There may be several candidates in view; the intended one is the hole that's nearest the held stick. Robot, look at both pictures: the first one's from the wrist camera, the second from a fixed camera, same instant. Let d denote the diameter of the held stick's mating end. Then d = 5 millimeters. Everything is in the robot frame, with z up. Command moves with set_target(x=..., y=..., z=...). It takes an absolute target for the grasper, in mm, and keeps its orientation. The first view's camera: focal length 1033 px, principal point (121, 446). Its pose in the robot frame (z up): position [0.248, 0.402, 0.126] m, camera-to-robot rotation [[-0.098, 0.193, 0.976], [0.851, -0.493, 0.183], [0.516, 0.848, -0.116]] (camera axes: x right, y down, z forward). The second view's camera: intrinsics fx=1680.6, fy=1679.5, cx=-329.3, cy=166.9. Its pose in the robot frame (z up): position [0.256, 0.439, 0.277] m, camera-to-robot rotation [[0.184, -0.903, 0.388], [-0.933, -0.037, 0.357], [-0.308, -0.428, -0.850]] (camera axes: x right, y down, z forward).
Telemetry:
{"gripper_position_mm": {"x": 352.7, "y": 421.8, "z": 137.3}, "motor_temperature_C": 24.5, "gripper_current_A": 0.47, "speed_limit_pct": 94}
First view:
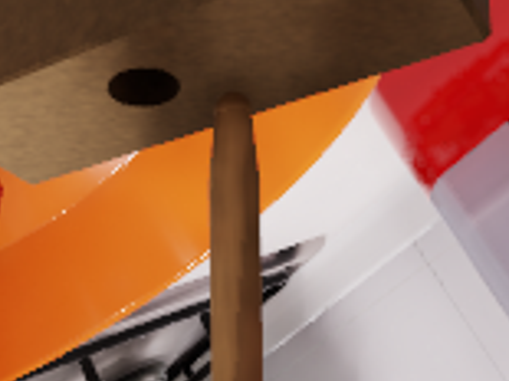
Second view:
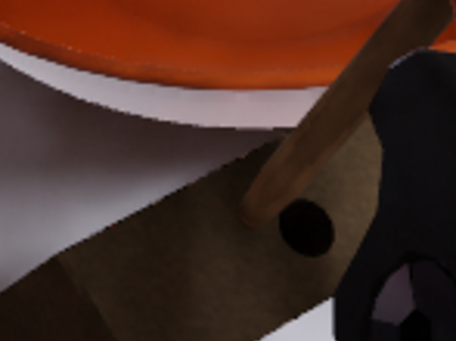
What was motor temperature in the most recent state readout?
24.5 C
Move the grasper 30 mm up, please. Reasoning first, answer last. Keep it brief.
Now at {"x": 352.7, "y": 421.8, "z": 137.3}
Move by {"x": 0.0, "y": 0.0, "z": 30.0}
x: 352.7 + 0.0 = 352.7
y: 421.8 + 0.0 = 421.8
z: 137.3 + 30.0 = 167.3
=> set_target(x=352.7, y=421.8, z=167.3)
